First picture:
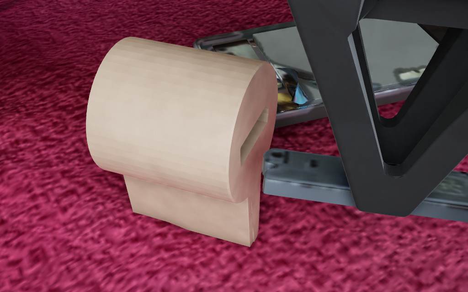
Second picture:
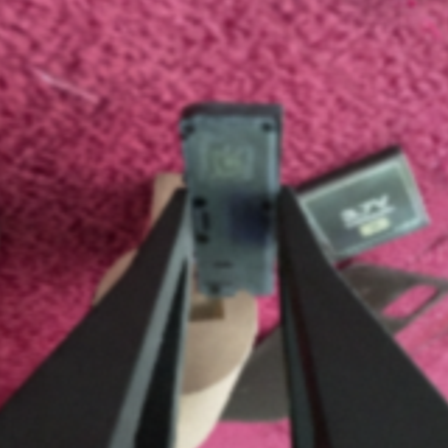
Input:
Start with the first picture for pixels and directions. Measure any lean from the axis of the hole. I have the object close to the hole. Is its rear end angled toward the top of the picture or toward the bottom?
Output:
Top
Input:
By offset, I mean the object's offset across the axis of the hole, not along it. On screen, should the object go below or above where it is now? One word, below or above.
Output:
above
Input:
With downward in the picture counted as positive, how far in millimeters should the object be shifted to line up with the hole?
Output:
-10.0 mm
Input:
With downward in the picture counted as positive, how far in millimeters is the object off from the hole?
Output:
+10.0 mm
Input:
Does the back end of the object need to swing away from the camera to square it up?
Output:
No
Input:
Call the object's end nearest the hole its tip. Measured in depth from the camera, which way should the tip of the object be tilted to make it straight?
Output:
Away from the camera
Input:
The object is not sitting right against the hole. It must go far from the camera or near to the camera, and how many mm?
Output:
Far from the camera, by 11.2 mm.
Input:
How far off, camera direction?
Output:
11.2 mm too close to the camera.
